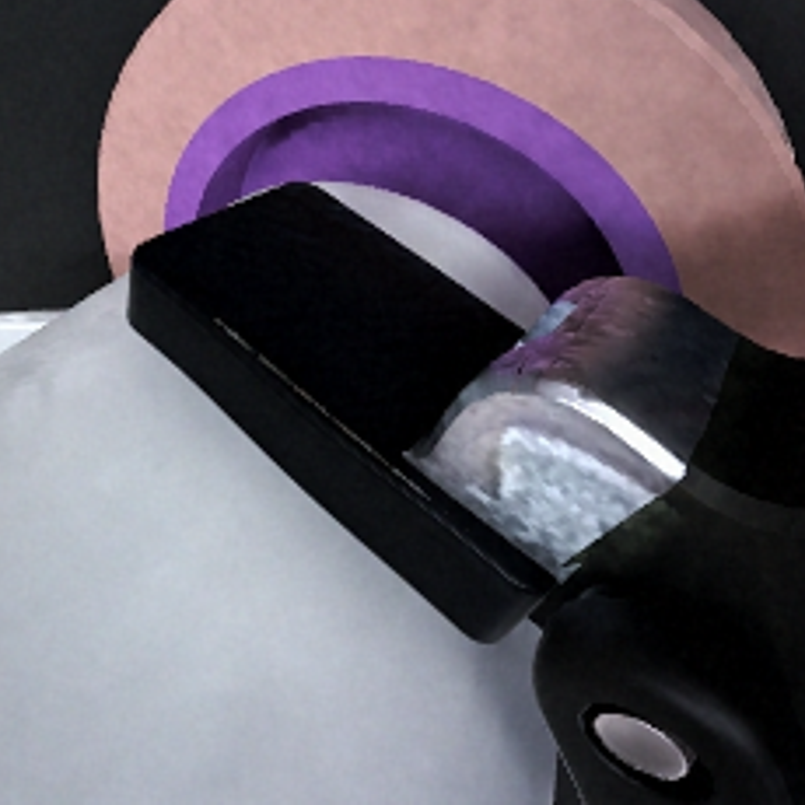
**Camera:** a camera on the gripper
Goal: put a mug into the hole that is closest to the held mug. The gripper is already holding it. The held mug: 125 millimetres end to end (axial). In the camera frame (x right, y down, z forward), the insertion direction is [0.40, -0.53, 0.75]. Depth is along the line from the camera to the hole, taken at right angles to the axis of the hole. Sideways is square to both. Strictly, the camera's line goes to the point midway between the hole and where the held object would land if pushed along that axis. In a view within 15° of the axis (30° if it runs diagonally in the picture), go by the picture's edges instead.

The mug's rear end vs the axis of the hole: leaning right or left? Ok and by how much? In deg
Left, 1°
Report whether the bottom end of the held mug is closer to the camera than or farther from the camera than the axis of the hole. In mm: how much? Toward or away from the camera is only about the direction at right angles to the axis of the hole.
Farther, 8.8 mm
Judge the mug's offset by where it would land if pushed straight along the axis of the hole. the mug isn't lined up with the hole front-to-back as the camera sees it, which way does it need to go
forward, toward the camera
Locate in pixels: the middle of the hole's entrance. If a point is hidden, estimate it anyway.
(386, 325)
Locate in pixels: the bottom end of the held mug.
(366, 366)
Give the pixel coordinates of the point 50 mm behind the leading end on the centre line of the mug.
(200, 632)
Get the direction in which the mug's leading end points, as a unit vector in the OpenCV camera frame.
[0.42, -0.53, 0.73]
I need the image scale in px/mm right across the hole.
6.1
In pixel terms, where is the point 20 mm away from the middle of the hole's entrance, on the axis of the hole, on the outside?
(338, 404)
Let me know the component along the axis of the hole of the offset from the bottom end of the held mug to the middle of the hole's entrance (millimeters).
1.7 mm
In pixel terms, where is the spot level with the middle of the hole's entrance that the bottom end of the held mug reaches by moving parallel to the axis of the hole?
(370, 360)
